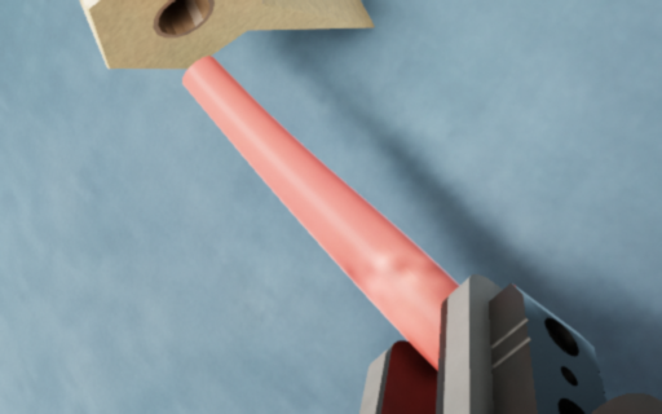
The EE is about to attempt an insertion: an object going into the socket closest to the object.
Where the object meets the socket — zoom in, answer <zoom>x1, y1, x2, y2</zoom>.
<zoom>40, 0, 400, 360</zoom>
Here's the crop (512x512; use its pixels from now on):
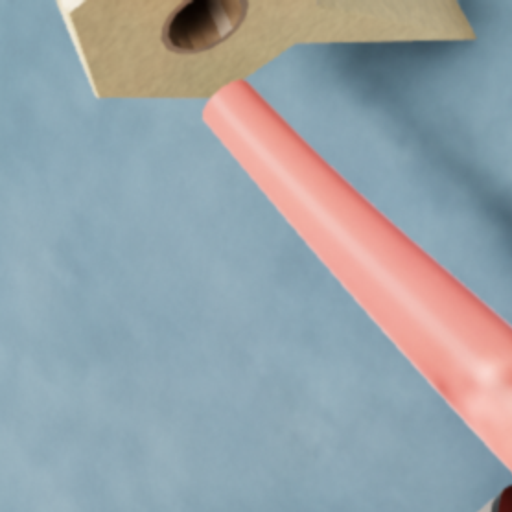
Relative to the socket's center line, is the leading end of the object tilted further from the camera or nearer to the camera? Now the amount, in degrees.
Nearer, 5°
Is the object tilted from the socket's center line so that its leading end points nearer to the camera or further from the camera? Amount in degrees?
Nearer, 5°
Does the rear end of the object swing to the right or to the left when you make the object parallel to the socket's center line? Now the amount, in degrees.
Left, 17°
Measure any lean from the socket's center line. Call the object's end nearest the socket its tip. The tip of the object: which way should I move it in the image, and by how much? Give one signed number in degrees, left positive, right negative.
-17°
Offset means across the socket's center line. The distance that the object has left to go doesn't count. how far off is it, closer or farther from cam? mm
farther, 3.4 mm
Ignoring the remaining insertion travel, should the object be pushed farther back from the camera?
No.
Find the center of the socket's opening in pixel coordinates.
(205, 21)
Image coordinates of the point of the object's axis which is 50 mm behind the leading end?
(475, 371)
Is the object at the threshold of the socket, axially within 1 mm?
No
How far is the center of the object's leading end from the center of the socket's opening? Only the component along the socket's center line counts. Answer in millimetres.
10.4 mm
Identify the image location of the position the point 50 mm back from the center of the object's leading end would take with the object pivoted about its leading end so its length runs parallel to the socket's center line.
(376, 431)
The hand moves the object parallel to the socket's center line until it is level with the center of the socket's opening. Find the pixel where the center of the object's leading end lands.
(197, 40)
